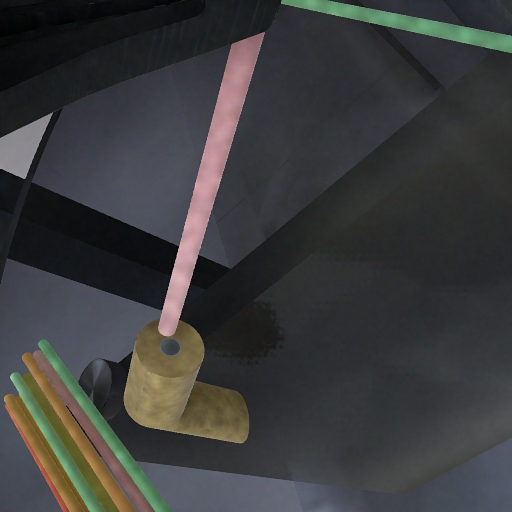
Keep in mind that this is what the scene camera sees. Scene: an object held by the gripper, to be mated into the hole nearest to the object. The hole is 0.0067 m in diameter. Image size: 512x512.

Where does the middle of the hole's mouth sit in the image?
(170, 347)
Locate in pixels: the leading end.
(166, 328)
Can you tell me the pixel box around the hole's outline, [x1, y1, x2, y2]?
[160, 338, 179, 355]
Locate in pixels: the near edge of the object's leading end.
(164, 336)
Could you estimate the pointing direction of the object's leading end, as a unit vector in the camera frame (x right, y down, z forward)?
[-0.25, 0.62, 0.75]
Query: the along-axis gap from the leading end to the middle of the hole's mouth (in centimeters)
1.06 cm
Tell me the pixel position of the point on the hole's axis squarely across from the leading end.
(175, 330)
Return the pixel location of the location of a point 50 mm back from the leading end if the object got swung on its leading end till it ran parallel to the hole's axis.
(193, 231)
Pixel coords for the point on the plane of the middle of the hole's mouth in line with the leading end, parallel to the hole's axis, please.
(162, 345)
